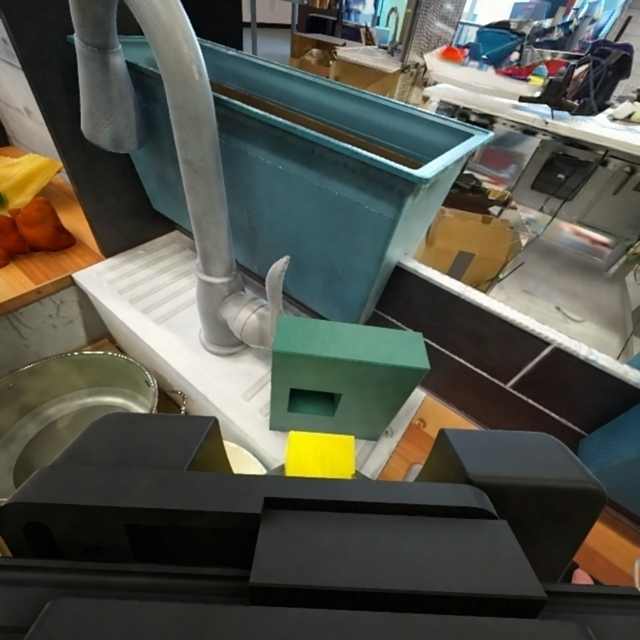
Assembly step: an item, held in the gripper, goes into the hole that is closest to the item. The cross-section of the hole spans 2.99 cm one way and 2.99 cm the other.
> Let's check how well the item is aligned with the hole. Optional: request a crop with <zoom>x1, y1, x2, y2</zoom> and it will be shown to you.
<zoom>230, 330, 410, 510</zoom>
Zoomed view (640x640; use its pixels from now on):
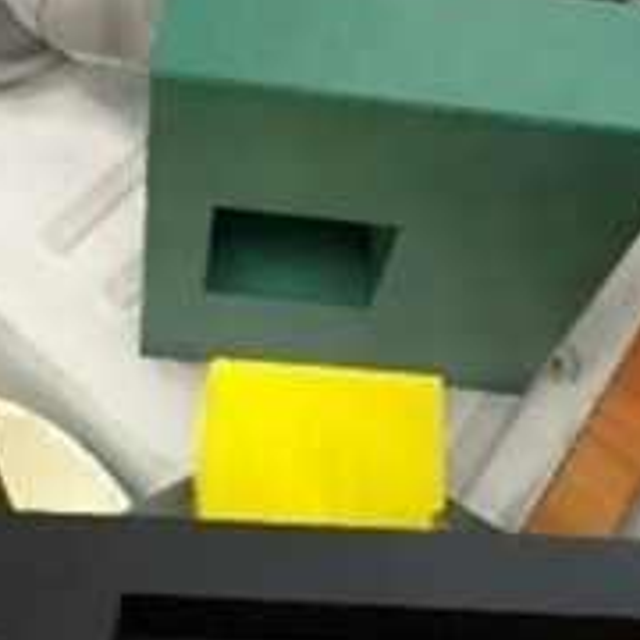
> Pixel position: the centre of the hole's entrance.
(296, 261)
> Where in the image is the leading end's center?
(311, 394)
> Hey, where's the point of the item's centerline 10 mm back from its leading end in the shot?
(308, 474)
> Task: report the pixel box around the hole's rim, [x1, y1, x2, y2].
[202, 205, 401, 309]
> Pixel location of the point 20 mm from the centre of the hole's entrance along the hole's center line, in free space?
(288, 379)
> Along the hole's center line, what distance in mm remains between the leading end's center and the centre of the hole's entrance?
29.7 mm
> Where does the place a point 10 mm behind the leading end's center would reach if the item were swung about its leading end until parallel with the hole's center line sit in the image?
(307, 471)
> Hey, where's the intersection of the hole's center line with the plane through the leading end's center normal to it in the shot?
(284, 443)
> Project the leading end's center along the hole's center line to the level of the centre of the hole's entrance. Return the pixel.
(321, 201)
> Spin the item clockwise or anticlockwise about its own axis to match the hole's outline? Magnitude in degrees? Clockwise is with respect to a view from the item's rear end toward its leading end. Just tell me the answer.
Anticlockwise, 1°
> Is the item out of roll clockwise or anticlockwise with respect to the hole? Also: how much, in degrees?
Clockwise, 1°
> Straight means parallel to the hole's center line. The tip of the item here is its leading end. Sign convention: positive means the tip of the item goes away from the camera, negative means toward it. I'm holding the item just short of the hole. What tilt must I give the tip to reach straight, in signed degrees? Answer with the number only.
9
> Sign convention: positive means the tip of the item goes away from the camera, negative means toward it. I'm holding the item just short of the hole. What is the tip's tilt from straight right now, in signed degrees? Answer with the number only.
-9
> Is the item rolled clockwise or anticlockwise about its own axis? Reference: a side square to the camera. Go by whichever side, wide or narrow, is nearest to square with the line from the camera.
Clockwise
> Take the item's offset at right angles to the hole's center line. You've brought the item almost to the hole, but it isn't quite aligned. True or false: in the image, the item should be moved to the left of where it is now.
True
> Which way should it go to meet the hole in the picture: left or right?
Left
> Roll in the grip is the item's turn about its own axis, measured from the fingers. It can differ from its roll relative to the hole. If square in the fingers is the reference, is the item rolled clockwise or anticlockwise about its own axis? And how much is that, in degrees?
Clockwise, 7°
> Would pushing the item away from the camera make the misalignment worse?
No
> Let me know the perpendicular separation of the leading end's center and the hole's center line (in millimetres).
19.9 mm
